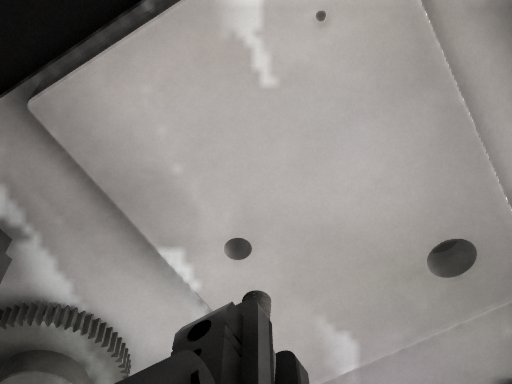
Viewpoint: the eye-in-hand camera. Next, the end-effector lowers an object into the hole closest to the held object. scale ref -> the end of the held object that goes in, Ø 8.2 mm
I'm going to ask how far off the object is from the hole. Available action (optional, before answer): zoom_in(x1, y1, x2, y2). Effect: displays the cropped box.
zoom_in(180, 140, 360, 320)
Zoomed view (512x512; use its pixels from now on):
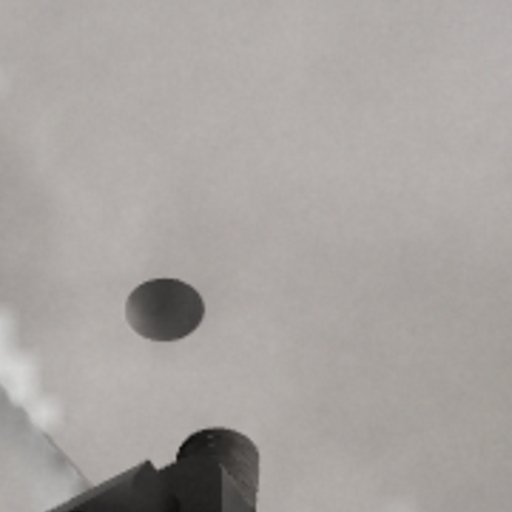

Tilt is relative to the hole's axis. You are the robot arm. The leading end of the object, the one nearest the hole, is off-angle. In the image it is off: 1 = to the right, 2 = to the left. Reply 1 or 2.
1

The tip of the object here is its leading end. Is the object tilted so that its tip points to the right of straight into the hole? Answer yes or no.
yes

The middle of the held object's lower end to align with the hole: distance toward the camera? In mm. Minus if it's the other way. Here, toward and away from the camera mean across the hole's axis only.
-4

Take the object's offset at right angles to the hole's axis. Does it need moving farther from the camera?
Yes.

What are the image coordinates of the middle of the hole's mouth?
[163, 310]

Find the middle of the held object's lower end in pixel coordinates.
[218, 459]

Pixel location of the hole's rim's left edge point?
[124, 313]

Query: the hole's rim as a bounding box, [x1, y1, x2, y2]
[124, 279, 202, 341]

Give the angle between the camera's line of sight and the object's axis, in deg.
40.9 deg

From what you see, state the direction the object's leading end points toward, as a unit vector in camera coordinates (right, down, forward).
[0.08, -0.50, 0.86]

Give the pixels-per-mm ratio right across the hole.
8.7

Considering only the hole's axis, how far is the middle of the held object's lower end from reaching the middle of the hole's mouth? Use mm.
30 mm

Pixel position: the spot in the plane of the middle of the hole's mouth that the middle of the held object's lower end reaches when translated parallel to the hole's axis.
[204, 277]

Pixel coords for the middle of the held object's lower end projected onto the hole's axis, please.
[170, 495]
